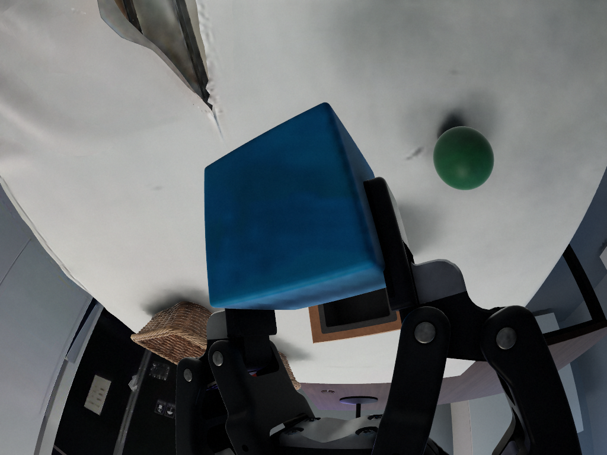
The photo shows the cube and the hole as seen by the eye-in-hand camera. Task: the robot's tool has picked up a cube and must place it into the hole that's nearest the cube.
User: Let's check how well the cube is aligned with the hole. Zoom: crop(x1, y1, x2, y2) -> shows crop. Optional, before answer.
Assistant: crop(240, 80, 560, 400)
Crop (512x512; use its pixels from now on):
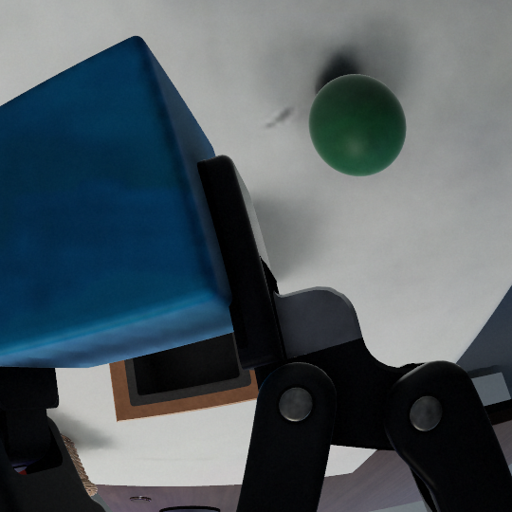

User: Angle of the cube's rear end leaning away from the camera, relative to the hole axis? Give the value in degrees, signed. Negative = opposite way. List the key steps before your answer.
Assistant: If it were straight, the cube would be seen about 27° from end-on
It's seen about 26° from end-on
Its rear end leans 27 - 26 = 1° closer to the camera, so its leading end points farther from the camera
Final answer: -1

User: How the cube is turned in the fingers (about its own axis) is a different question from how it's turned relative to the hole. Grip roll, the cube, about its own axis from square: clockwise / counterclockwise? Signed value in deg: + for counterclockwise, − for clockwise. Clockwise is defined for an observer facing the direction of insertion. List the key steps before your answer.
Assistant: Across its leading end, its midline runs from [132, 176] to [170, 349]
Square in the fingers, that would run from [133, 176] to [168, 349]
So it's rolled about 1° counterclockwise
Final answer: 1

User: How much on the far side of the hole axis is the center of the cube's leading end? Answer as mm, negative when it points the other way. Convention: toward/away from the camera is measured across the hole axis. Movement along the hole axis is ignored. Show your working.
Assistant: Leading end at [150, 257], hole at [178, 335]
Gap along the axis ≈ 105.4 mm
Pushed straight in, it lands at [234, 311]
Its miss has a component of 42.2 px closer to the camera
Scale that way ≈ 1.95 px/mm
Offset = 42.2 / 1.95 = 21.6 mm
Final answer: -21.6

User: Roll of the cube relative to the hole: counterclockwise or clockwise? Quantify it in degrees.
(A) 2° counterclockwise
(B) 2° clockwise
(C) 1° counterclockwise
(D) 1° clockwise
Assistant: A

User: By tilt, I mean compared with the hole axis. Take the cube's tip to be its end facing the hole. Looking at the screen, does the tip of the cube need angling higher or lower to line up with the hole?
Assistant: Lower

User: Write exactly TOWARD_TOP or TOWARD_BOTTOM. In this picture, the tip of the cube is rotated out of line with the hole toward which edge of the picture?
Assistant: TOWARD_TOP

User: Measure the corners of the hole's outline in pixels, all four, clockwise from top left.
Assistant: [123, 297], [219, 271], [240, 377], [138, 396]

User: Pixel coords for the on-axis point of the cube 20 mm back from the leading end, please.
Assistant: [117, 238]

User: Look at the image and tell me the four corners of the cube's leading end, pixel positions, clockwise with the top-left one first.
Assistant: [60, 206], [212, 144], [265, 323], [85, 369]

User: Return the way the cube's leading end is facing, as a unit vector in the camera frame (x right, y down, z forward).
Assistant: [0.47, 0.25, 0.84]

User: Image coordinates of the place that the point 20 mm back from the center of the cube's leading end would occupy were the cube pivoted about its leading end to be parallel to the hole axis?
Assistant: [116, 236]
